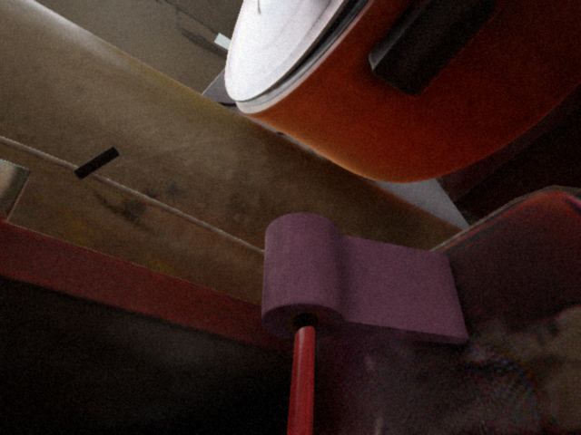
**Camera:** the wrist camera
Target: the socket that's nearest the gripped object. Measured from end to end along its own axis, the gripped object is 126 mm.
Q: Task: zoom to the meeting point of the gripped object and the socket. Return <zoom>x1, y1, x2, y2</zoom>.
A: <zoom>180, 195, 420, 435</zoom>
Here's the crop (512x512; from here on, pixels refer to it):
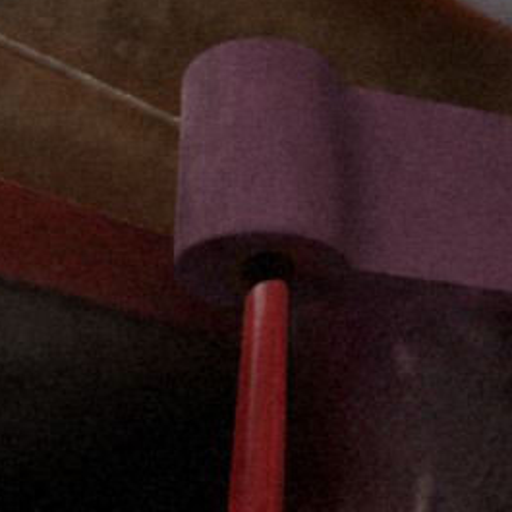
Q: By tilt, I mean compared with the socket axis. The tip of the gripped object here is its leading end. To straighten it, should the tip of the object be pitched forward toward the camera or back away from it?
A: The tip should be pitched forward toward the camera.
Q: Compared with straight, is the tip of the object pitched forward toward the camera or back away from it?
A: The tip is pitched back away from the camera.
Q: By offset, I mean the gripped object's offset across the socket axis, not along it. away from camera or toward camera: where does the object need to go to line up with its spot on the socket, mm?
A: away from camera, 10.7 mm
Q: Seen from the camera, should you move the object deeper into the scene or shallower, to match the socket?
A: Deeper
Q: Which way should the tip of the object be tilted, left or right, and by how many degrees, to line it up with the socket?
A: Left, 3 degrees
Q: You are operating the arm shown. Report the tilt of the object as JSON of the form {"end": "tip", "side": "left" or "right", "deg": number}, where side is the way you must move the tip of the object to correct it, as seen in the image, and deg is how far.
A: {"end": "tip", "side": "left", "deg": 3}
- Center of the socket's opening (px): (262, 273)
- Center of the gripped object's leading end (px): (265, 296)
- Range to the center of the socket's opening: 18.4 cm
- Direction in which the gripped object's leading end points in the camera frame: [0.06, -0.68, 0.73]
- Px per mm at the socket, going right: 5.3
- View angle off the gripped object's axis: 58°
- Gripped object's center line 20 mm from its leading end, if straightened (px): (267, 413)
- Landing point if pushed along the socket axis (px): (265, 247)
